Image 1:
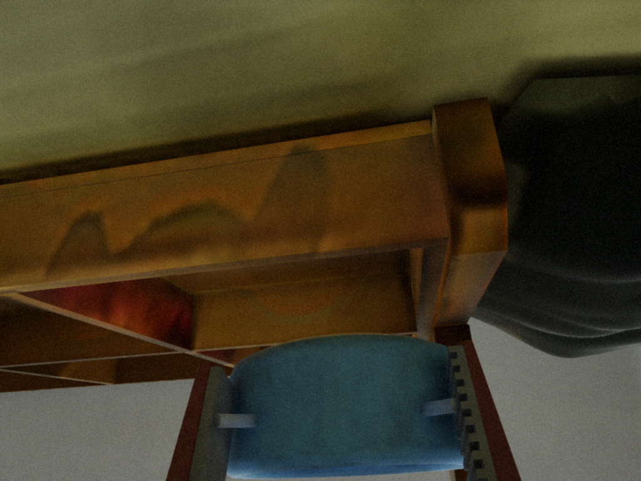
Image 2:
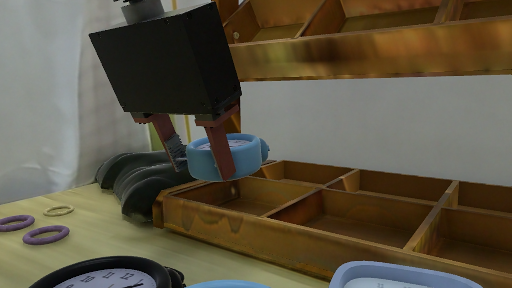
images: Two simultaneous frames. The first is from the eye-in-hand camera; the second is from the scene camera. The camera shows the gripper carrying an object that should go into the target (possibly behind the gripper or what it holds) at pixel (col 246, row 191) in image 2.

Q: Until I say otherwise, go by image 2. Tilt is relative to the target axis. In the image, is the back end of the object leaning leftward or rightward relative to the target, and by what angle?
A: Leftward, 5°
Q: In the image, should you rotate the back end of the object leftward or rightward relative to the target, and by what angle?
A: Rightward, 5°
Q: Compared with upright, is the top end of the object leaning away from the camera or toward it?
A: toward
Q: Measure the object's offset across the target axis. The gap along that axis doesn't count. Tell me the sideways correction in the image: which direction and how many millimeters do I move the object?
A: Right, 22.9 mm
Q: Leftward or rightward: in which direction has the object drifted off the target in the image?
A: Leftward
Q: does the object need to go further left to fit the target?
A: no
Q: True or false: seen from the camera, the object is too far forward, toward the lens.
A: False
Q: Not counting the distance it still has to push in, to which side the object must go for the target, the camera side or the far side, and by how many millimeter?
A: To the camera side, 20.9 mm.
